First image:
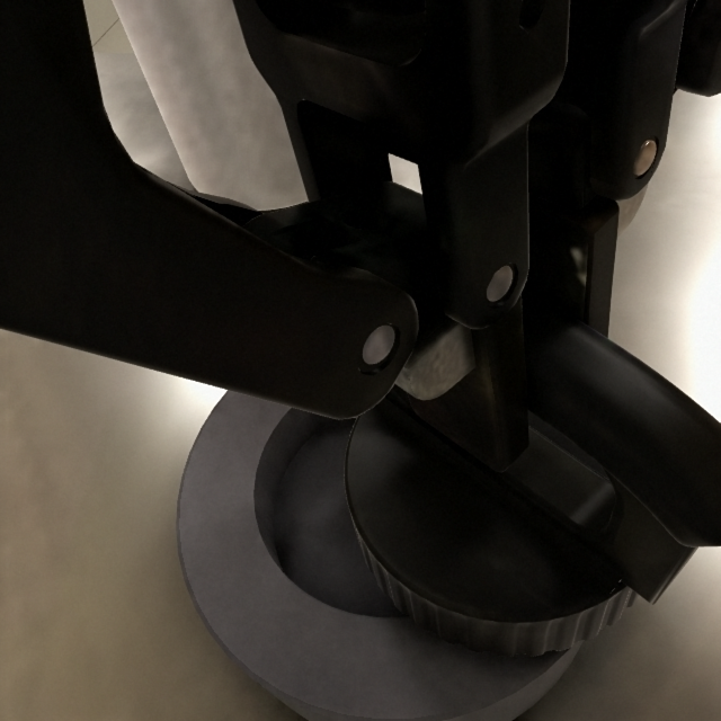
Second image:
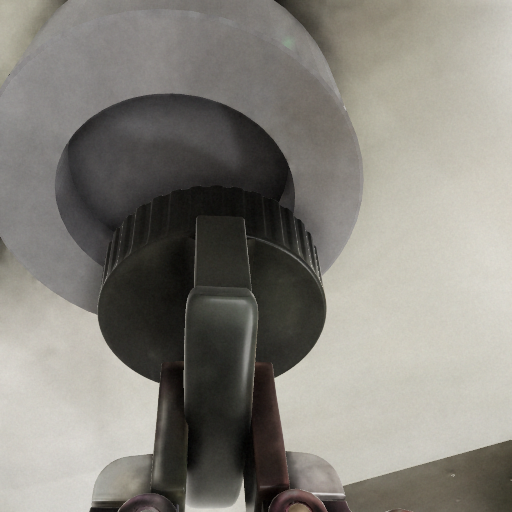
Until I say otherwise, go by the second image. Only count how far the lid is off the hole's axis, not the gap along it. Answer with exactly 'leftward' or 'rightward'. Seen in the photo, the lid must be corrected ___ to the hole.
leftward
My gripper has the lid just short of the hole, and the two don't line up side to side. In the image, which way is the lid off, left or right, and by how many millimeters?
Right, 11.8 mm
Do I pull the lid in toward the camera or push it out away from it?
Pull it in toward the camera, 25.5 mm.
